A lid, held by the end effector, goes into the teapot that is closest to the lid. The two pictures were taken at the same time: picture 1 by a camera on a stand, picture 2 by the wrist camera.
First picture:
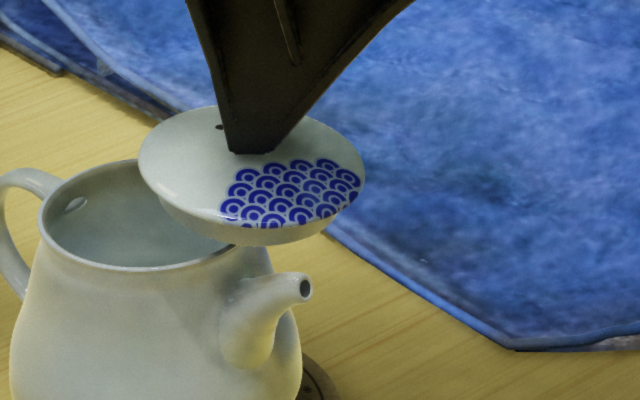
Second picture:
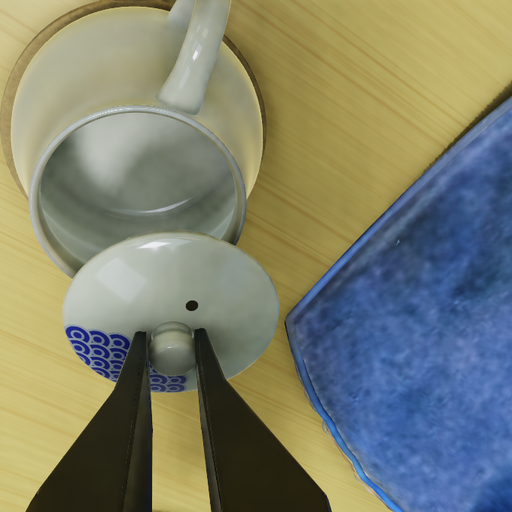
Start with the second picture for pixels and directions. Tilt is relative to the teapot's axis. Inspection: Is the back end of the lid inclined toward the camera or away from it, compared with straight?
The back end is inclined 6° away from the camera.
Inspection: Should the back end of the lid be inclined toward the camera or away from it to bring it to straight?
The back end should be inclined 6° toward the camera.
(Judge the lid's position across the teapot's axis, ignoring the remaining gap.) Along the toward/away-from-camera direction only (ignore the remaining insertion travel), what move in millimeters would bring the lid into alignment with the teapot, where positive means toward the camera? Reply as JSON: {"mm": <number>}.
{"mm": 27.2}
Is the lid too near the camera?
No
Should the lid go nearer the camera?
Yes
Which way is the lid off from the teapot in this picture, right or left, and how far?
Right, 8.4 mm
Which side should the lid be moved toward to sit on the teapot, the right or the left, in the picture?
left
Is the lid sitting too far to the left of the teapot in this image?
No
